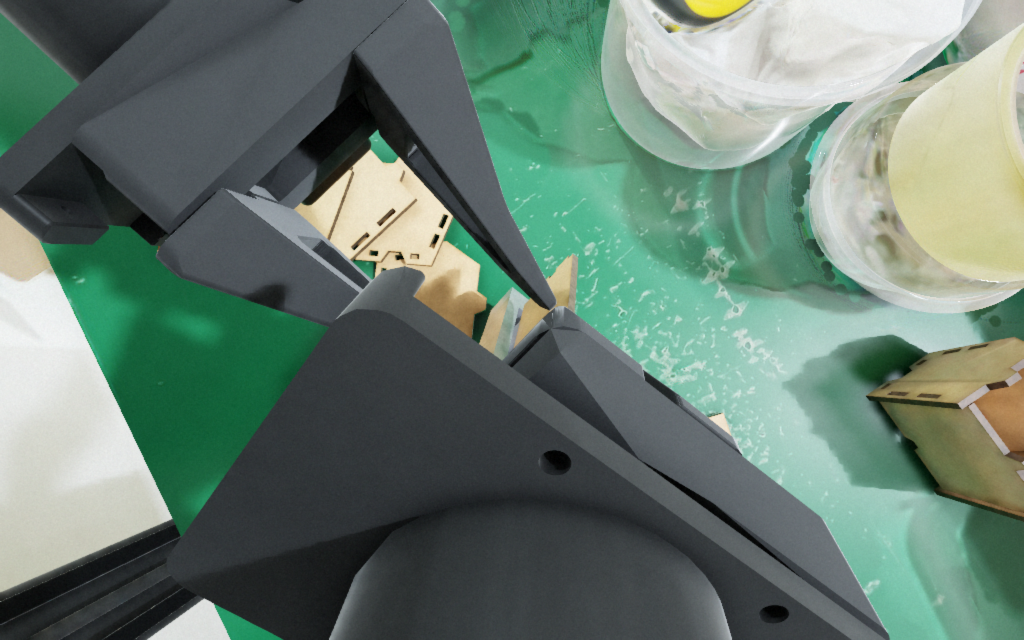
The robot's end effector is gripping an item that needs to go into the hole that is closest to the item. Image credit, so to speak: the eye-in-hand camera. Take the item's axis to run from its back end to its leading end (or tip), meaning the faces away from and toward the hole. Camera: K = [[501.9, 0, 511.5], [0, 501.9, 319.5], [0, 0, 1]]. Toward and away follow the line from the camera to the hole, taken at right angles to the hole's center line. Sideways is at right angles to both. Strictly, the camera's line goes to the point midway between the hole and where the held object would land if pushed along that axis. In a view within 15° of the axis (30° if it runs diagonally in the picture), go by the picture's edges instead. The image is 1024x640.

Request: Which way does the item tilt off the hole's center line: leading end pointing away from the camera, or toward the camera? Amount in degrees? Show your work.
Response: If it were straight, the item would be seen about 64° from end-on
It's seen about 60° from end-on
Its back end leans 64 - 60 = 4° toward the camera, so its leading end points away from the camera
Final answer: 4° away
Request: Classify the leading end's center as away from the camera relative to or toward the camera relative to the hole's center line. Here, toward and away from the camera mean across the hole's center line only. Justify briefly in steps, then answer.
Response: Leading end at [518, 340], hole at [515, 344]
Gap along the axis ≈ 5.6 mm
Pushed straight in, it lands at [509, 350]
Its miss has a component of 8.2 px toward the camera
Scale that way ≈ 1.18 px/mm
Offset = 8.2 / 1.18 = 6.9 mm
Final answer: Toward
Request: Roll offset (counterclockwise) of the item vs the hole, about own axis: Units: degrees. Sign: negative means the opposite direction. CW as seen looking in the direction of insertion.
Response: +1
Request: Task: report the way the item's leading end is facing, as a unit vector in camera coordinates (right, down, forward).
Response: [-0.61, 0.64, 0.48]
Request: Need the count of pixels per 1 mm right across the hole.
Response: 2.5
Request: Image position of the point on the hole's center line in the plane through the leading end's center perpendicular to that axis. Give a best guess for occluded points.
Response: [524, 335]
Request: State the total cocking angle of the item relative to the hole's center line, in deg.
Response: 3
